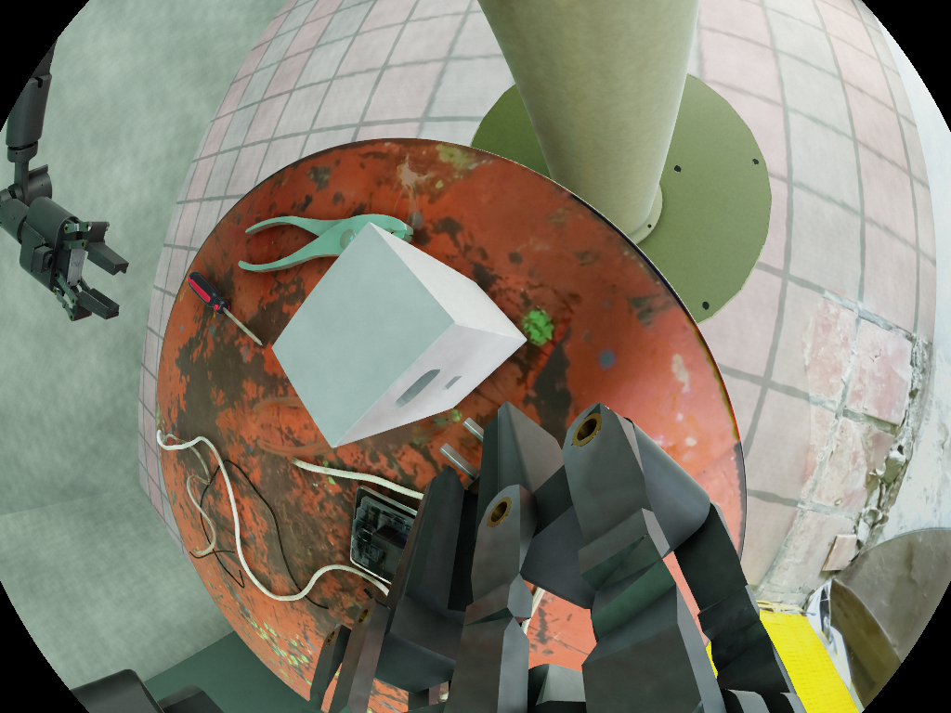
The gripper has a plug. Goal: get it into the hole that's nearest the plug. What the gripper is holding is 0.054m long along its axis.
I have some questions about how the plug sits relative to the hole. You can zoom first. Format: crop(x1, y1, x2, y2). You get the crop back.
crop(350, 320, 520, 490)
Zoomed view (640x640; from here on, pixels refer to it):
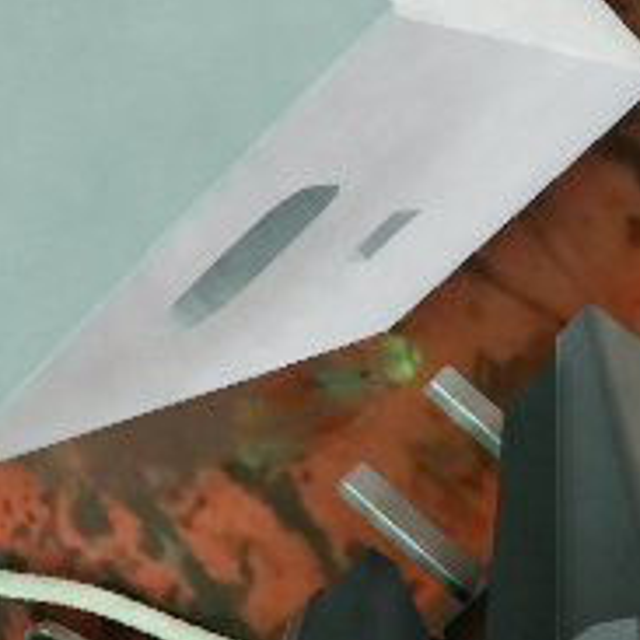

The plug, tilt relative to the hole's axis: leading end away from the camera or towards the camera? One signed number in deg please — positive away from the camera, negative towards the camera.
-4

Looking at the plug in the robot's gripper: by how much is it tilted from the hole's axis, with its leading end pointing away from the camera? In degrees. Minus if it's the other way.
-4

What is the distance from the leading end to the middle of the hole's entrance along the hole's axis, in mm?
21.3

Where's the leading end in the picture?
(390, 426)

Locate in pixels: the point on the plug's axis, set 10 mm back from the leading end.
(471, 498)

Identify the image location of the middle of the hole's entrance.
(245, 261)

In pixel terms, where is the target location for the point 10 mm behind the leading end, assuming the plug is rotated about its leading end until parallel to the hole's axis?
(459, 510)

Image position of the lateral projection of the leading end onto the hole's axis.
(382, 435)

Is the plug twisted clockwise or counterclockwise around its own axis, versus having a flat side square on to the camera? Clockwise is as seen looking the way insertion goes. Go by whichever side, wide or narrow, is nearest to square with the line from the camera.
counterclockwise

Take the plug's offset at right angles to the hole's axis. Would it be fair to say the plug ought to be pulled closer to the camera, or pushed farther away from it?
pushed

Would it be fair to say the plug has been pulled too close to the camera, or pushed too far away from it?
pulled

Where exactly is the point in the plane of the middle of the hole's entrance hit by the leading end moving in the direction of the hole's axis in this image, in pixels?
(250, 250)

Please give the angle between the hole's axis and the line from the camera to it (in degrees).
76

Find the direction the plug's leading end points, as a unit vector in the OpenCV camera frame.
[-0.75, -0.65, 0.12]
